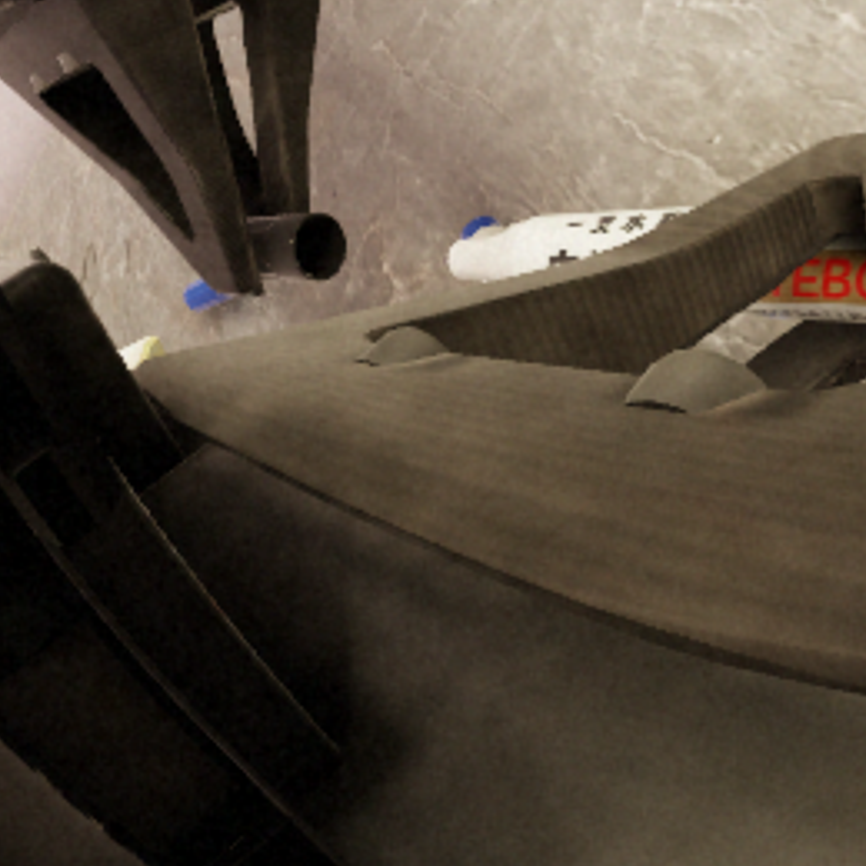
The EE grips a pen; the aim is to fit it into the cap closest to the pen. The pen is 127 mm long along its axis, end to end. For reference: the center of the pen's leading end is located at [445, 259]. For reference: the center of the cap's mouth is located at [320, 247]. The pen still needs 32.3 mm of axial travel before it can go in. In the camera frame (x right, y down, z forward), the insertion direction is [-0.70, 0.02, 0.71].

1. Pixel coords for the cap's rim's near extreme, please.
[295, 247]
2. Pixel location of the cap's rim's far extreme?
[343, 246]
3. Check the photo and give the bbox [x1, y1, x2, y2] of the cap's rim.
[295, 217, 343, 277]
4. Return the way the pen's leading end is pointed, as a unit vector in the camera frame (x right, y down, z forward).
[-0.60, 0.02, 0.80]
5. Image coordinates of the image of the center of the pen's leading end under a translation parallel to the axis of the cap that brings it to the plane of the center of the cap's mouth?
[331, 259]
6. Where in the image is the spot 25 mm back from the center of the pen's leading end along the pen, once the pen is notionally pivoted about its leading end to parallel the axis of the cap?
[561, 258]
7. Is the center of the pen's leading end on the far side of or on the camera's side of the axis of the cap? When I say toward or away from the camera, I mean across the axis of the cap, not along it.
far side
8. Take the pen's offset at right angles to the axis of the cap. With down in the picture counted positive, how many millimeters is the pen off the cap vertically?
3 mm
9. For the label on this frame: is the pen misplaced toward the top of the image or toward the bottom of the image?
Bottom
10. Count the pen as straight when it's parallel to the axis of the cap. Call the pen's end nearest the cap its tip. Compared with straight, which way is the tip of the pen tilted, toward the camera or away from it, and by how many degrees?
Away from the camera, 7°
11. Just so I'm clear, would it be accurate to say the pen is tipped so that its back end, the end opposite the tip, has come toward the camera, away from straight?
Yes
